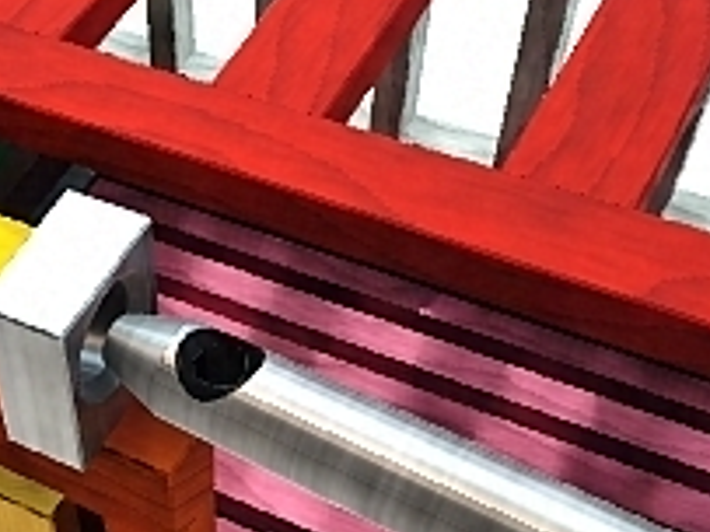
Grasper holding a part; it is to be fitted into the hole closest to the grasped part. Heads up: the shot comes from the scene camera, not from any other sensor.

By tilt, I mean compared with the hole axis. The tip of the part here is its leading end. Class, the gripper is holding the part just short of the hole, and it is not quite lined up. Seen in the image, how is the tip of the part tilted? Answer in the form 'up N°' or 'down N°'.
up 4°
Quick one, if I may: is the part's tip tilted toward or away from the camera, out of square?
Away
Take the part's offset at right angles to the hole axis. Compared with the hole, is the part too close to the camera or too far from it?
Too close
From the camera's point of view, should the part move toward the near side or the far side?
Toward the far side.
